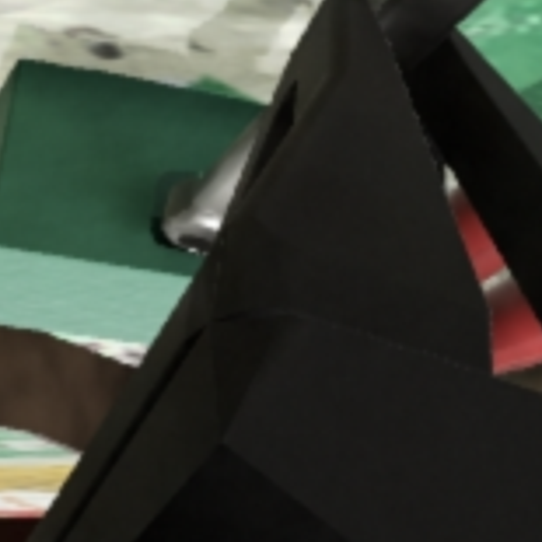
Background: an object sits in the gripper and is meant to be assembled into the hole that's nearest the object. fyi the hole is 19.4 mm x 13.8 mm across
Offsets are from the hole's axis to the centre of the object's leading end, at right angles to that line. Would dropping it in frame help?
No
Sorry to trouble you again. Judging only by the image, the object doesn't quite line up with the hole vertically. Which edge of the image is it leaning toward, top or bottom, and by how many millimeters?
Bottom, 3.9 mm
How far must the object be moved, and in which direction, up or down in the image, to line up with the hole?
3.9 mm up
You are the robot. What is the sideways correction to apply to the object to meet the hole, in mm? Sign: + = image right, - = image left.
+3.1 mm
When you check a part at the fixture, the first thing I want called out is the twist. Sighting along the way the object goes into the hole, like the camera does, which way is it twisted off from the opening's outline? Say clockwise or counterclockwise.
clockwise
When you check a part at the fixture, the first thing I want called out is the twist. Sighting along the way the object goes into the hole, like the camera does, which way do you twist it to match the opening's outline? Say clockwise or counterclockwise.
counterclockwise
